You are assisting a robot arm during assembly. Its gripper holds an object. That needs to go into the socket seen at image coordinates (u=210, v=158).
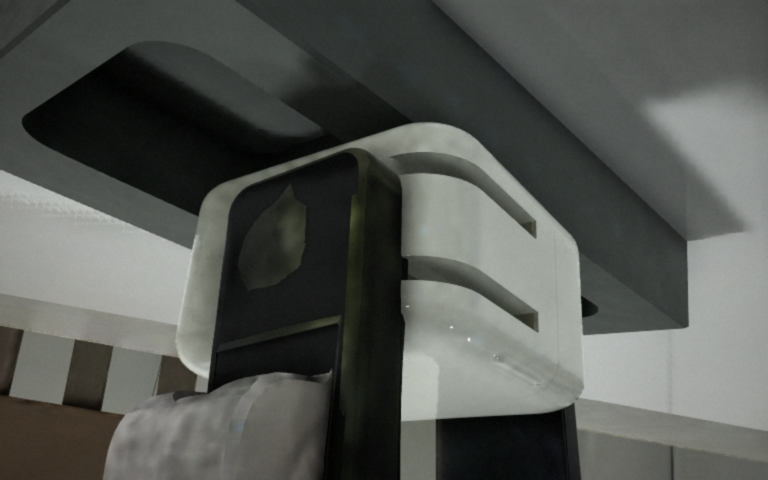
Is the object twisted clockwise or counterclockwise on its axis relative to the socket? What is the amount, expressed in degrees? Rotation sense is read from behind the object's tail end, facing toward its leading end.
Clockwise, 7°
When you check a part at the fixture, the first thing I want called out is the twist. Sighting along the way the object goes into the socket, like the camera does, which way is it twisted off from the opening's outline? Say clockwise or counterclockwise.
clockwise
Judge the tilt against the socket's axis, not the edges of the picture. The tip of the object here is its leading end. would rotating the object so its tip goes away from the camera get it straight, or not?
no
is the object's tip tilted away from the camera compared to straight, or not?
yes
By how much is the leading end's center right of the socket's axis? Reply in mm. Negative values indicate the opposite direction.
29
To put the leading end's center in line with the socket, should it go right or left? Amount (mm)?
Left, 29 mm
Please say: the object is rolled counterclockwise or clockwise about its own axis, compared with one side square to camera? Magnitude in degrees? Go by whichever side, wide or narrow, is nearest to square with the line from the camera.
Counterclockwise, 35°
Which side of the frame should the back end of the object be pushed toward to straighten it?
Left
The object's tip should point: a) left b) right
b
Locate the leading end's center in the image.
(396, 209)
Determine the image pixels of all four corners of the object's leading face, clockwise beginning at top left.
(199, 181), (447, 100), (579, 236), (365, 275)
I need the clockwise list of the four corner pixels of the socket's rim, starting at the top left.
(5, 128), (162, 24), (417, 189), (238, 235)
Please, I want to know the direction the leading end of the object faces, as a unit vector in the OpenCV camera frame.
[0.07, -0.91, 0.40]
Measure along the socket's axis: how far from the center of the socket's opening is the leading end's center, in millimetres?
4 mm
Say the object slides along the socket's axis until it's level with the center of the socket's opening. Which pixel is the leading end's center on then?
(400, 184)
